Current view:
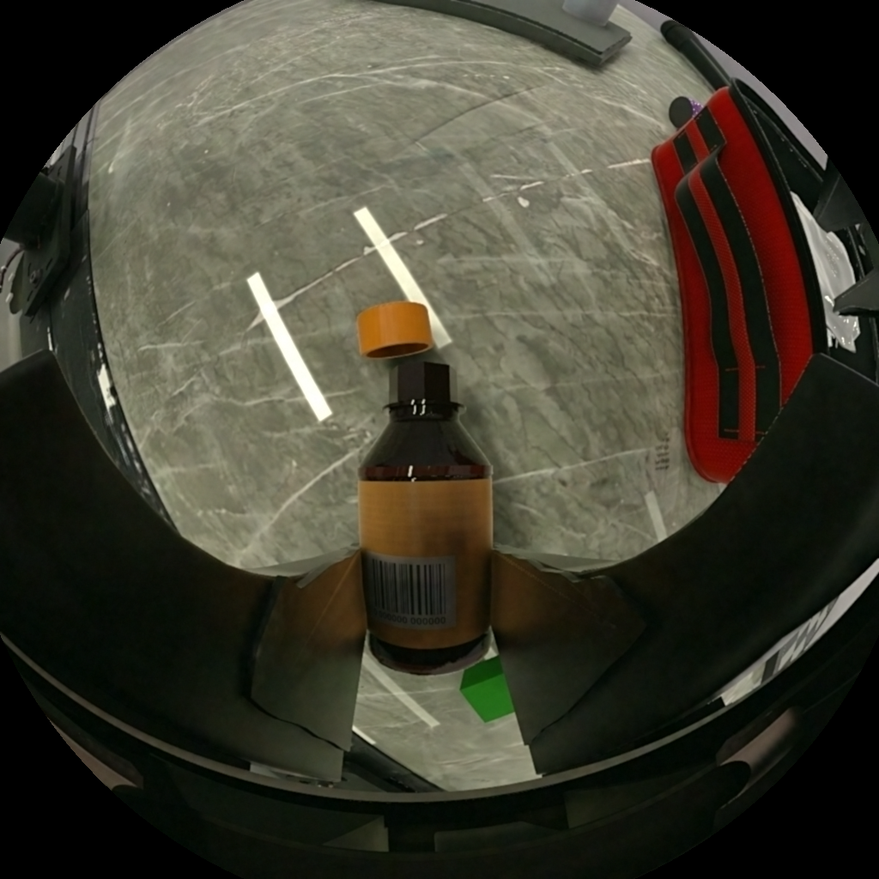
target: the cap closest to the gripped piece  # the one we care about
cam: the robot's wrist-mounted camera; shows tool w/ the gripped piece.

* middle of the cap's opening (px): (397, 350)
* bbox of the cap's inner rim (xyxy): [365, 342, 428, 357]
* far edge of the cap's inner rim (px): (399, 355)
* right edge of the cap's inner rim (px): (429, 345)
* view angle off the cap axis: 80°
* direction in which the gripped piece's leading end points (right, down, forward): [-0.02, -0.99, 0.10]
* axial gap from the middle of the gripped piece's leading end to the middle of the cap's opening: 10.9 mm
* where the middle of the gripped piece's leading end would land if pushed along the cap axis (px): (418, 340)
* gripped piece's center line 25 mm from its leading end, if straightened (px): (434, 443)
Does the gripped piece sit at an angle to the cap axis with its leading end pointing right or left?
right
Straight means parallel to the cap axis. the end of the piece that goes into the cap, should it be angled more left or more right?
left
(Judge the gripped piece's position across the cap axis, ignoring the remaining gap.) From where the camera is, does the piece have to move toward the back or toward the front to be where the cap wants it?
back
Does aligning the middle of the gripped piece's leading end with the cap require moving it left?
yes
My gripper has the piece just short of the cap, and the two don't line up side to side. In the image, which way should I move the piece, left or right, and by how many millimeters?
Left, 8.0 mm
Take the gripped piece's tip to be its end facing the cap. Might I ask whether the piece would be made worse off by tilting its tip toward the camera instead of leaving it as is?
No
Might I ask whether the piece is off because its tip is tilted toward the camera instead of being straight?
No
